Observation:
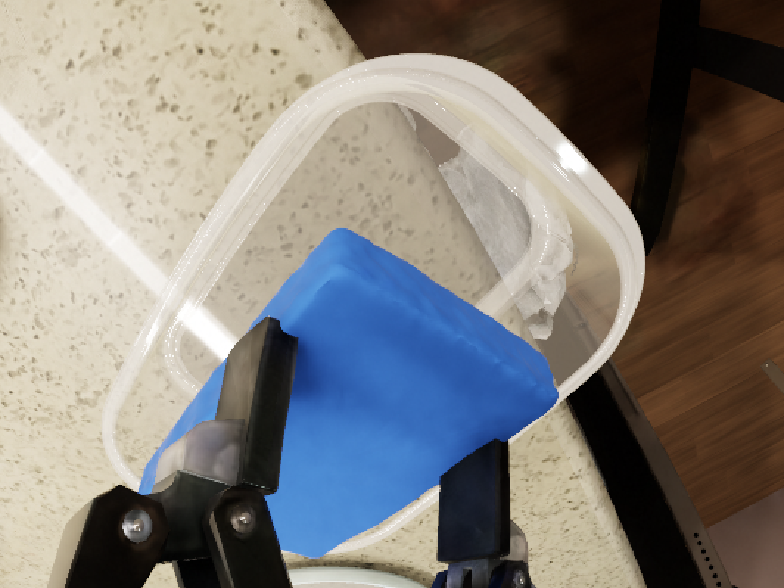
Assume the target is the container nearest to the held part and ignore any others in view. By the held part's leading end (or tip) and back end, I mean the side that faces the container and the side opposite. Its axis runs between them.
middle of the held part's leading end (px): [323, 416]
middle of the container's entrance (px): [349, 389]
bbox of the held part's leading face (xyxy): [141, 214, 548, 524]
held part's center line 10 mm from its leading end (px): [324, 443]
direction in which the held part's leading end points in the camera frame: [-0.08, -0.77, 0.63]
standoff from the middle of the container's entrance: 12.8 mm
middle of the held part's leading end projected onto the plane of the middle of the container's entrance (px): [323, 389]
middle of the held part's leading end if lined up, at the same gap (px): [351, 416]
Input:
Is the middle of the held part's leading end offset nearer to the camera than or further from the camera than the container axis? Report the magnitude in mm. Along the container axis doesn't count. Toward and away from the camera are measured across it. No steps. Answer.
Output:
0.2 mm nearer
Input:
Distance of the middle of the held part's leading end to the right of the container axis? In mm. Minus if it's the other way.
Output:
-8.1
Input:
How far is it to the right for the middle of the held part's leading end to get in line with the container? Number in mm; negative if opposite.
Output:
8.1
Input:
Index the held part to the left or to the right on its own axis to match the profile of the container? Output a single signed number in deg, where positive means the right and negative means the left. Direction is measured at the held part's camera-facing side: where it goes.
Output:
0
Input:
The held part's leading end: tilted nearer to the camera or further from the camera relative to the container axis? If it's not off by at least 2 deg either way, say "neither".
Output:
nearer
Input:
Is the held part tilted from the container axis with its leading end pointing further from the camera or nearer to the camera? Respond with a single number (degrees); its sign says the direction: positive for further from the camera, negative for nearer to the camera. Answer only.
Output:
-8
